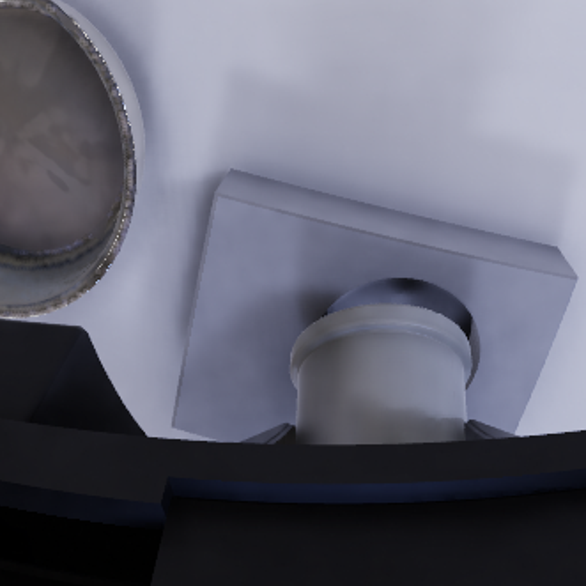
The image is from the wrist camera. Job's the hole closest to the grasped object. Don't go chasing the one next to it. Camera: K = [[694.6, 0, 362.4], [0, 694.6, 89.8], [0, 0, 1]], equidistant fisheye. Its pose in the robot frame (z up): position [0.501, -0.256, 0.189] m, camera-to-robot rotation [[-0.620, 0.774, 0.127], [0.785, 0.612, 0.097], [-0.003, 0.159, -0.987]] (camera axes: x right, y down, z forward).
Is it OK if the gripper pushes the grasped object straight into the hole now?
Not yet. Tilt the grasped object's rear end 25.3° nearer to the camera, pivoting on its leading end. Shift the grasped object 4 mm to the right and 8 mm further from the camera. Then slide it straight in.

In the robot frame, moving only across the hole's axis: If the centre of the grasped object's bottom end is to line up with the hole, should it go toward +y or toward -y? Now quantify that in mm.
8 mm +y

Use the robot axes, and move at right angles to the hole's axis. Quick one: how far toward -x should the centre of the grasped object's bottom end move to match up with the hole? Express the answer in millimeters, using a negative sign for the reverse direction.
-3

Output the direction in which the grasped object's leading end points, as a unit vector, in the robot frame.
[-0.33, -0.27, -0.90]

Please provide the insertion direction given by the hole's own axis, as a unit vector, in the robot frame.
[0.00, 0.00, -1.00]

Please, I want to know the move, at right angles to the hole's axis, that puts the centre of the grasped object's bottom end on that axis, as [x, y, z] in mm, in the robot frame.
[3.2, 8.1, 0.0]

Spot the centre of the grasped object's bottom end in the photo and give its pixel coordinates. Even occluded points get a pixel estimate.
(380, 356)

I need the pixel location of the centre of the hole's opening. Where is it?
(395, 357)

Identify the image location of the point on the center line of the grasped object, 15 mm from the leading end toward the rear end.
(381, 407)

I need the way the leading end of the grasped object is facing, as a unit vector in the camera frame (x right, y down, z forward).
[-0.01, -0.57, 0.82]

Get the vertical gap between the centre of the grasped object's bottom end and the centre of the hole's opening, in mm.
12

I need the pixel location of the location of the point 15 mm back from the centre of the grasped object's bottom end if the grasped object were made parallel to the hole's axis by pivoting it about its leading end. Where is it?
(381, 389)

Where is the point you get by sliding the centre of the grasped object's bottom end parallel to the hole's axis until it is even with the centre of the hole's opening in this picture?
(379, 333)
